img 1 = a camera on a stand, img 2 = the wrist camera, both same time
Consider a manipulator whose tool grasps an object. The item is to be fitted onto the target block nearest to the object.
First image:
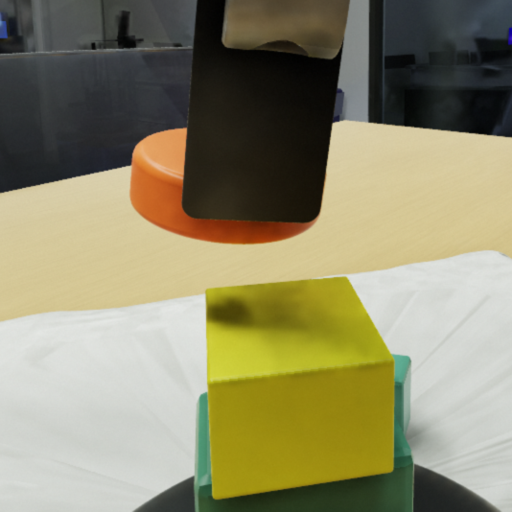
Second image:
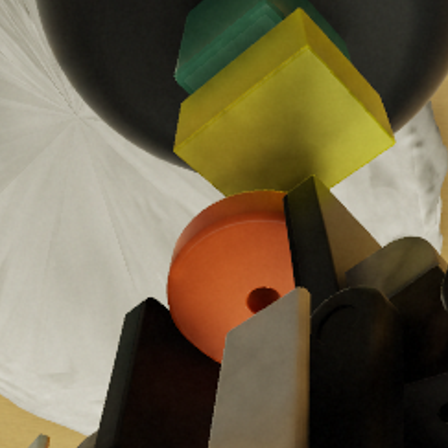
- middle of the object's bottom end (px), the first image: [227, 206]
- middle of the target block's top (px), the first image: [289, 318]
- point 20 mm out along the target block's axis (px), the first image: [287, 211]
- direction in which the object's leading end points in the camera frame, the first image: [-0.16, 0.95, 0.27]
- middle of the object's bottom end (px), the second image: [263, 269]
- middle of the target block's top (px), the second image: [285, 147]
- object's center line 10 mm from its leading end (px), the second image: [264, 298]
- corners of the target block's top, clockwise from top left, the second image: [170, 151], [307, 43], [399, 144], [266, 234]
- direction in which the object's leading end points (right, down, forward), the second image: [0.03, -0.44, 0.90]
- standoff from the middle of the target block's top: 17.4 mm
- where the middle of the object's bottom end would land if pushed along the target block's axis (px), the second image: [262, 214]
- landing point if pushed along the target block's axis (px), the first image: [230, 291]
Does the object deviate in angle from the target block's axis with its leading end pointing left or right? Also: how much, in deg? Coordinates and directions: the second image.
0°
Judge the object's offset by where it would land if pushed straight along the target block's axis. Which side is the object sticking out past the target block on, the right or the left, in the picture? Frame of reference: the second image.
left
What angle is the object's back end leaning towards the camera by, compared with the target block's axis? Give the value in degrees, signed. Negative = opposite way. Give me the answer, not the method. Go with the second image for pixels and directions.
10
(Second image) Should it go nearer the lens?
Yes
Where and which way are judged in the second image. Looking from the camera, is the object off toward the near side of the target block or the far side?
Far side
